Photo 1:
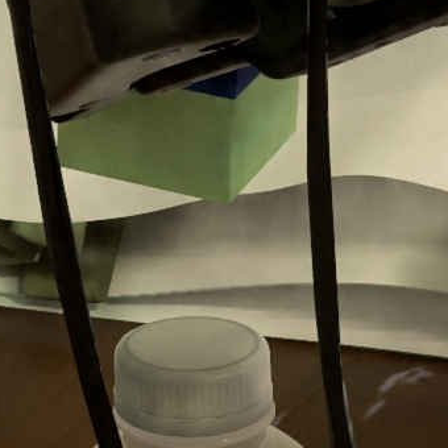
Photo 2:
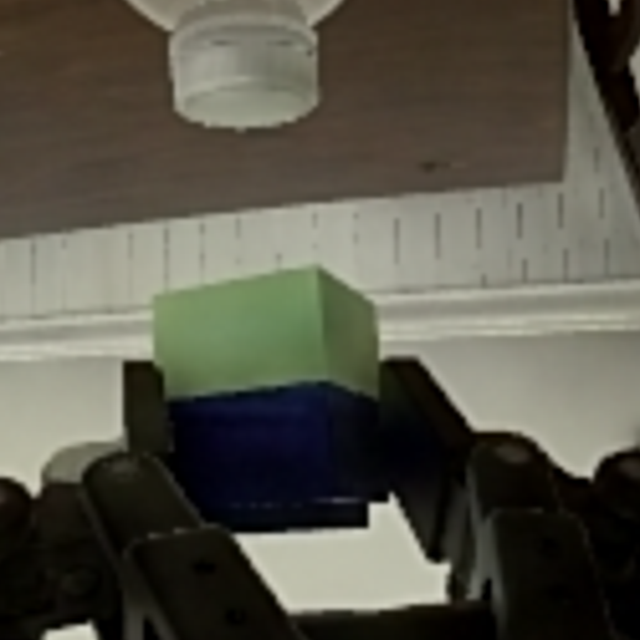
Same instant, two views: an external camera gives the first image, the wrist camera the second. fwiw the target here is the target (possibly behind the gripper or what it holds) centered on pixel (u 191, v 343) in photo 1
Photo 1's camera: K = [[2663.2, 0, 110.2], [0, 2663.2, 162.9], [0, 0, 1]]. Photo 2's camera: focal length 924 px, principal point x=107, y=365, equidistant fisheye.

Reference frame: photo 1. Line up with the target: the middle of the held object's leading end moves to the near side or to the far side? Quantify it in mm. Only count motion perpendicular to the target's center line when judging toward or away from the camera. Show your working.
Photo 1: leading end at x=178, y=149, target at x=191, y=343
Photo 2: leading end at x=268, y=298, target at x=247, y=108
Let g be the gap along the axis, d the offset away from photo 1's camera, and s the offset to the right in photo 1
s ≈ -1.3 mm
In photo 1 it looks 33.5 mm out along the axis: 0.91 g + 0.4 d = 33.5
In photo 2 it looks 2.1 mm across the axis (right is positive): -0.68 d - 0.73 s = 2.1
Solving: g = 37.6 mm, d = -1.7 mm
=> far side, 1.7 mm
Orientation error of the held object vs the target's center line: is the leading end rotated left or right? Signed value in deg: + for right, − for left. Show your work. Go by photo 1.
Leading end at x=178, y=149
10 mm back along its center line: x=180, y=96
If it were straight, that would be at x=176, y=94
The difference has a component of 3.9 px right
At about 5.84 px/mm, that's 3.9 / 5.84 = 0.7 mm
Its tail end leans asin(0.7 / 10) = 4° that way, so its leading end points left
=> -4
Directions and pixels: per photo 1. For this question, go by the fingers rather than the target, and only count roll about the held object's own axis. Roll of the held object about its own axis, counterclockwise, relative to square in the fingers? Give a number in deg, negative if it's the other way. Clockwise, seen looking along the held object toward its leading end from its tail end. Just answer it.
33
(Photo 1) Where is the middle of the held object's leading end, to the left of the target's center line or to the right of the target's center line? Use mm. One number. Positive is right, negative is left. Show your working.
Leading end at x=178, y=149, target at x=191, y=343
Gap along the axis ≈ 37.4 mm
Pushed straight on, it lands at x=184, y=347
Its miss has a component of 7.5 px left
Scale that way ≈ 5.62 px/mm
Offset = 7.5 / 5.62 = 1.3 mm
=> -1.3
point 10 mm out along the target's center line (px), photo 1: x=190, y=291
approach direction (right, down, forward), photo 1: [0.04, 0.94, 0.34]
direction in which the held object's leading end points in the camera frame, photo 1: [-0.03, 0.90, 0.44]
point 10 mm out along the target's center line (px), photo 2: x=250, y=157
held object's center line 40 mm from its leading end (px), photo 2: x=280, y=516
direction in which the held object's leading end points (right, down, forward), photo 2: [-0.03, -0.98, 0.19]
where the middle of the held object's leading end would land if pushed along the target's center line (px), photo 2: x=258, y=107
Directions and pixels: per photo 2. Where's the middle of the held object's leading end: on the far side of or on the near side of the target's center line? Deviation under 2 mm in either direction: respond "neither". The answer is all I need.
neither
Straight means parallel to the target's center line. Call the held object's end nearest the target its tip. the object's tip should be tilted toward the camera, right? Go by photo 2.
yes
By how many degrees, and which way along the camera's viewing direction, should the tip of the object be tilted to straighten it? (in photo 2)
7° toward the camera
